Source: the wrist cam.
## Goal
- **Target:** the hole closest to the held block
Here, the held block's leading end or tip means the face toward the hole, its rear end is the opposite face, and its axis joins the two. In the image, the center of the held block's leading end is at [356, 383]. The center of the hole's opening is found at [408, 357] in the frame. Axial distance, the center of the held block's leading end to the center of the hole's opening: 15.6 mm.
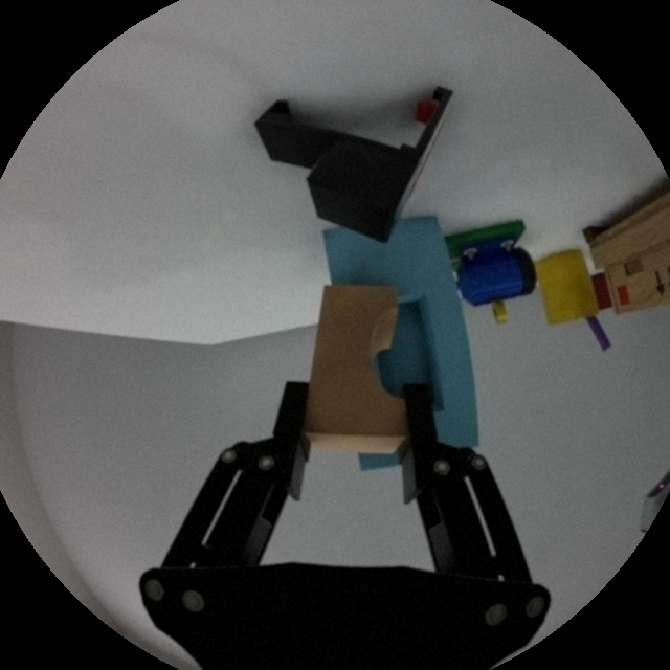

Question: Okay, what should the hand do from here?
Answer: Tilt the held block's rear end 31° toward the bottom of the picture, pivoting on its leading end. Roll it 11° counterclockwise, as seen from its rear end. Shift the held block 24.8 mm right and 10.8 mm toward the top of the picture. Then push it straight in.
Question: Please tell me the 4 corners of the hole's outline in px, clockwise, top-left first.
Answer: [367, 301], [425, 292], [444, 410], [386, 421]
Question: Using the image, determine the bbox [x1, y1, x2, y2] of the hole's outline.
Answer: [367, 292, 444, 421]
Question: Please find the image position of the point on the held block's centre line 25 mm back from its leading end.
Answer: [358, 351]
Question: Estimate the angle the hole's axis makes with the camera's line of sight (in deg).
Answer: 11°
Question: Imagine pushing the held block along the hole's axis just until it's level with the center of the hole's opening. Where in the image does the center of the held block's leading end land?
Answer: [357, 379]
